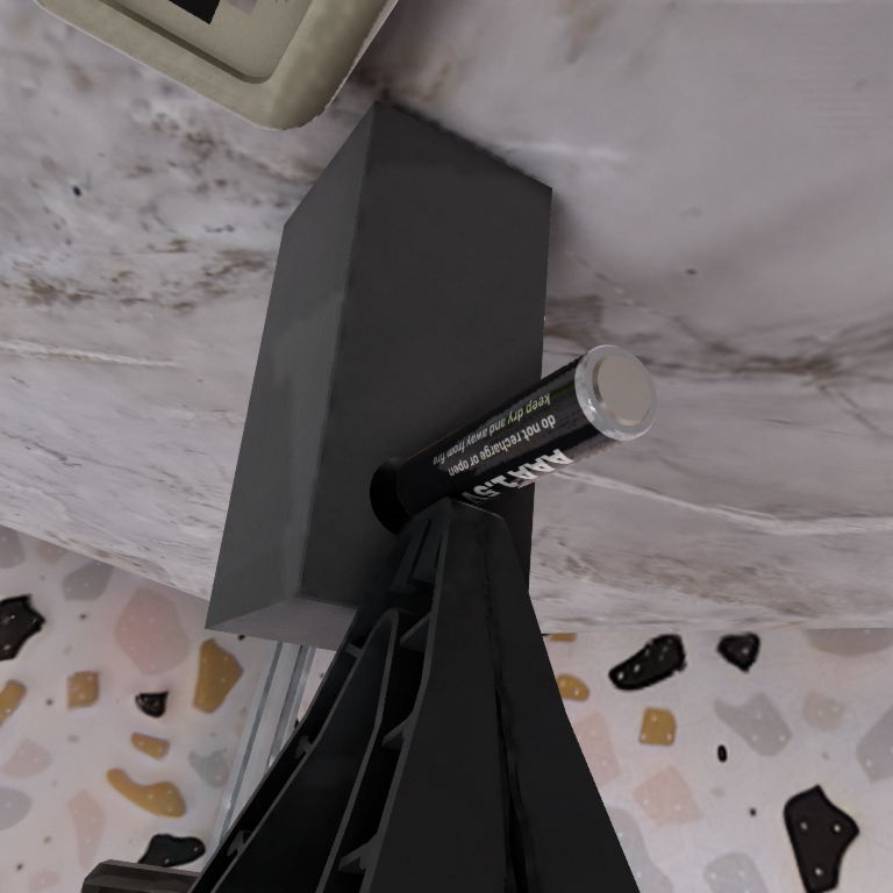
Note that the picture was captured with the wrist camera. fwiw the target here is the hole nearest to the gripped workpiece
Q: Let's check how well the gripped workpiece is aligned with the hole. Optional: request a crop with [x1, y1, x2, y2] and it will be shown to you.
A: [320, 370, 630, 680]
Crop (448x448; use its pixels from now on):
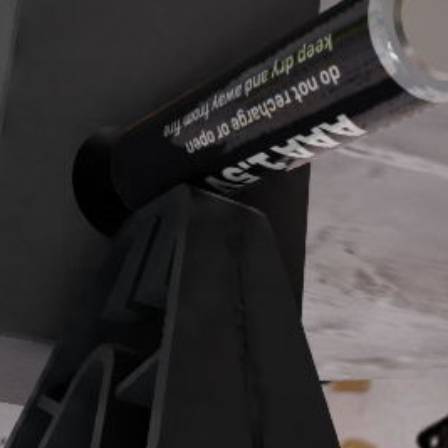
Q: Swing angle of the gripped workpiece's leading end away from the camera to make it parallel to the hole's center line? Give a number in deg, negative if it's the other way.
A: 0
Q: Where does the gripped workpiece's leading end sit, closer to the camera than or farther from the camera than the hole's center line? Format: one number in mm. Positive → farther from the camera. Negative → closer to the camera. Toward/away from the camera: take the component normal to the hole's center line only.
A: 2
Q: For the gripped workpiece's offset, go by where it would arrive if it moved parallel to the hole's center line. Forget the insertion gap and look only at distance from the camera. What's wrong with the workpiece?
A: Too far from the camera.
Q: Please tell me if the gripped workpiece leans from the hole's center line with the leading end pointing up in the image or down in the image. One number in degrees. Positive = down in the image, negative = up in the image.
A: 1
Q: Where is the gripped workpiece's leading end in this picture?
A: (148, 175)
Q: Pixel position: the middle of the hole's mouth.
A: (126, 183)
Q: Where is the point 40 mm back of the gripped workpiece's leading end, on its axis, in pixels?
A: (398, 47)
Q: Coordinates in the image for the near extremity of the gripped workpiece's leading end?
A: (109, 193)
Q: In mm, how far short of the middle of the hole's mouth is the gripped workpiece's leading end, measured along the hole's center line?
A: 2 mm
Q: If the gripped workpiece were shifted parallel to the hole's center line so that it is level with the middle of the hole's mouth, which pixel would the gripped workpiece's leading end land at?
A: (139, 179)
